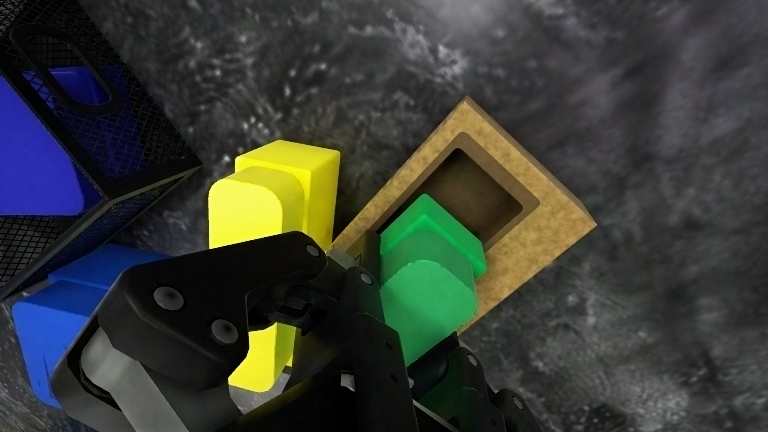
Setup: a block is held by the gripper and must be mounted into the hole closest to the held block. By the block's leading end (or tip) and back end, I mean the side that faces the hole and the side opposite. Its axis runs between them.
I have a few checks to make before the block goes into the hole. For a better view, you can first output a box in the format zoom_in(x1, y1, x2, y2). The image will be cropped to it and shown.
zoom_in(260, 0, 680, 420)
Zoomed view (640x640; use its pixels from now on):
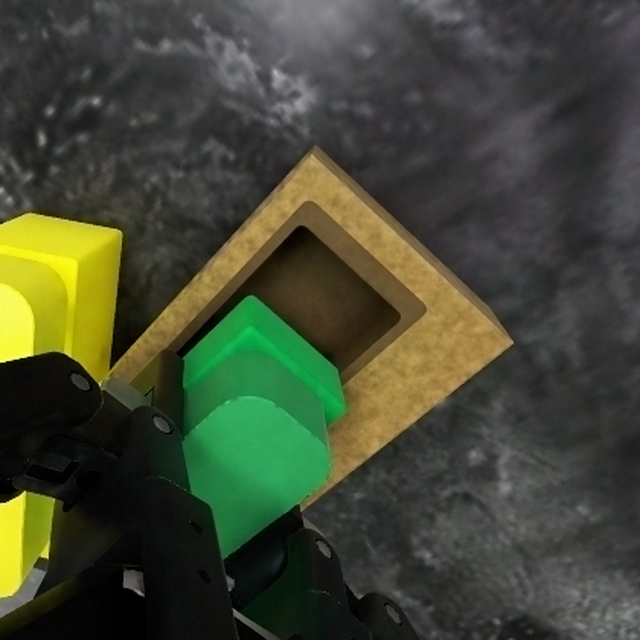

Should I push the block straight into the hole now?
No. Tilt the block's back end 7.6° to the left and 3.6° toward the viewer, pivoting on its leading end. Move the block 8.1 mm to the right and 16.9 mm toward the viewer. Then push it straight in.

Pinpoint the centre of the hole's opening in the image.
x=260, y=358

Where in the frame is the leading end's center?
x=211, y=408

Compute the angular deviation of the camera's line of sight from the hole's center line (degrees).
23.6°

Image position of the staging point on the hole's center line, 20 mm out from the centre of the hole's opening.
x=251, y=391

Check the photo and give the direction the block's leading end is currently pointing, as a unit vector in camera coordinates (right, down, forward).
[0.10, -0.44, 0.89]

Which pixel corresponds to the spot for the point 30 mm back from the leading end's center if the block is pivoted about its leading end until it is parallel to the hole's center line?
x=187, y=469

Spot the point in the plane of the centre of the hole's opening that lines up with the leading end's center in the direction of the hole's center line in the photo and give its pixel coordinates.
x=213, y=402
